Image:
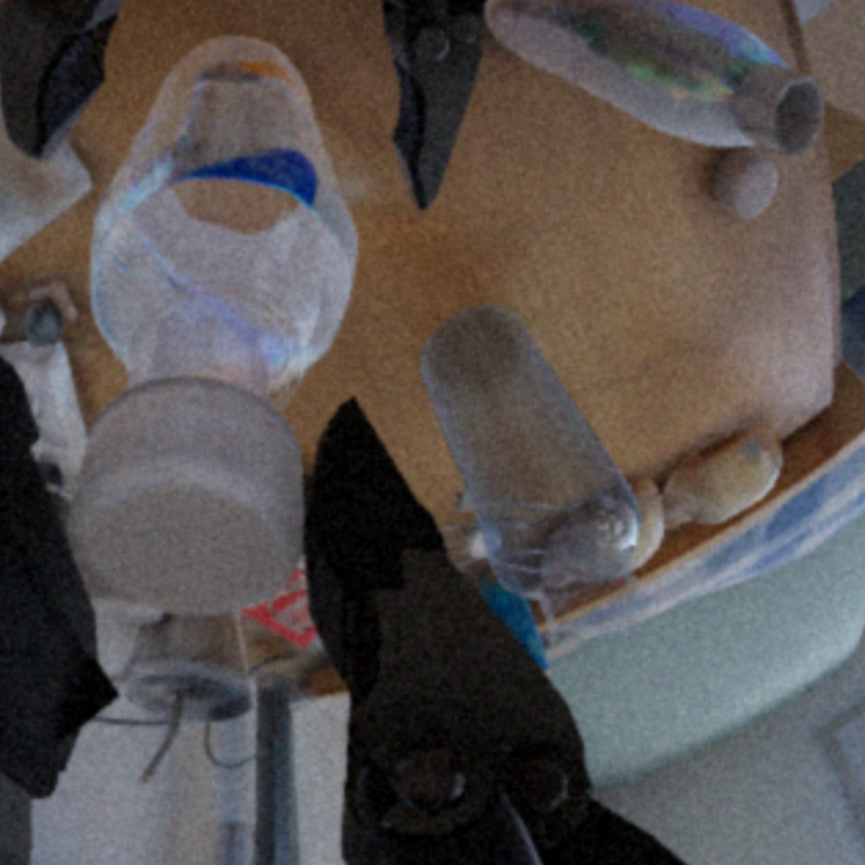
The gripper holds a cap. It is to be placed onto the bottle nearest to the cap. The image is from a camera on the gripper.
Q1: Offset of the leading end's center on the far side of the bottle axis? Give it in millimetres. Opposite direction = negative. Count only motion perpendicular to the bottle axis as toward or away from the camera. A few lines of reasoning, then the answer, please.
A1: Leading end at [193, 461], bottle at [197, 419]
Gap along the axis ≈ 15.6 mm
Pushed straight on, it lands at [200, 391]
Its miss has a component of 28.2 px towards the camera
Scale that way ≈ 4.63 px/mm
Offset = 28.2 / 4.63 = 6.1 mm
So: -6.1

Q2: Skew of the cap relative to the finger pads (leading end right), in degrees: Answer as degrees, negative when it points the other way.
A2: 0

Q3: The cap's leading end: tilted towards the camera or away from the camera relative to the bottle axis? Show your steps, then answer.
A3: If it were straight, the cap would be seen about 46° from end-on
It's seen about 42° from end-on
Its back end leans 46 - 42 = 4° towards the camera, so its leading end points away from the camera
So: away

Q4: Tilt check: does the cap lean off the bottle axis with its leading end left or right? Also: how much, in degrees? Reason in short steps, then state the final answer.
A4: Leading end at [193, 461]
10 mm back along its center line: [188, 511]
If it were straight, that would be at [188, 515]
The difference has a component of 1.0 px left
At about 7.83 px/mm, that's 1.0 / 7.83 = 0.1 mm
Its back end leans asin(0.1 / 10) = 1° that way, so its leading end points right
So: right, 1 degree
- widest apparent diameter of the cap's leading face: 213 px
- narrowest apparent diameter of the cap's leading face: 156 px
